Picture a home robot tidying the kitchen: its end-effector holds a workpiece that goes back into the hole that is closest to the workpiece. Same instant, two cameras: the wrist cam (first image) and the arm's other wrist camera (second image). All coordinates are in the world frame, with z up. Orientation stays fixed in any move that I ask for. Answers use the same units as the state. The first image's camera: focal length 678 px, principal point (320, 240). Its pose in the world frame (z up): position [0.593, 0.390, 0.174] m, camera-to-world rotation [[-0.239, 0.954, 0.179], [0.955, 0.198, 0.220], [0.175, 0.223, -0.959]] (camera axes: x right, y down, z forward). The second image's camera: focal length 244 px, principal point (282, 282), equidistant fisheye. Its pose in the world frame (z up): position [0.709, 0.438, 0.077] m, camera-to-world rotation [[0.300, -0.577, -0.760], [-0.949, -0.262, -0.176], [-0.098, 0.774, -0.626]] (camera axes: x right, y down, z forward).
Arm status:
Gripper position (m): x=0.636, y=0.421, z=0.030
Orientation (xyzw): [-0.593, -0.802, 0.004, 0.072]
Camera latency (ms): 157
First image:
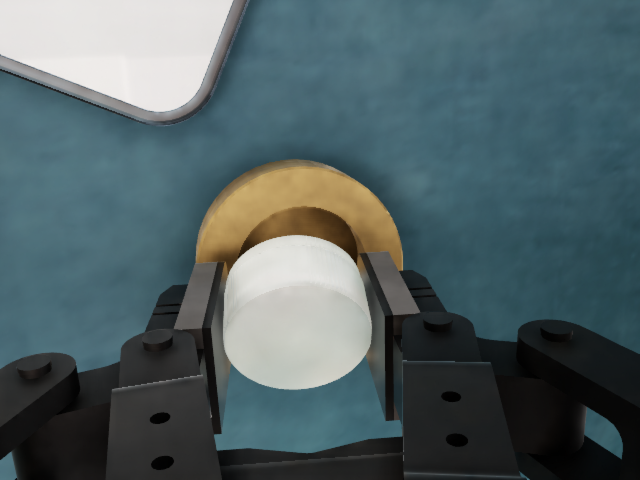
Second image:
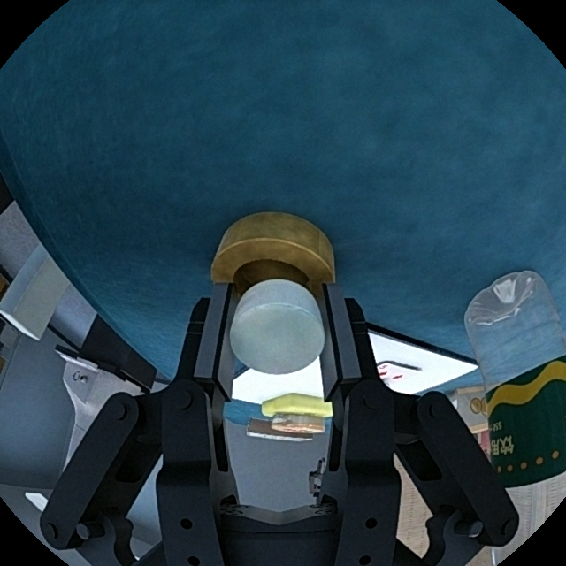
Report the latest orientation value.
[-0.593, -0.802, 0.004, 0.072]
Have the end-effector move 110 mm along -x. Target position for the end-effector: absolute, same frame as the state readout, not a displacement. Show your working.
Now at x=0.636, y=0.421, z=0.030
Move by x=-0.110, y=0.000, z=0.000
x: 0.636 - 0.110 = 0.526
y: 0.421 + 0.000 = 0.421
z: 0.030 + 0.000 = 0.030
Answer: x=0.526, y=0.421, z=0.030
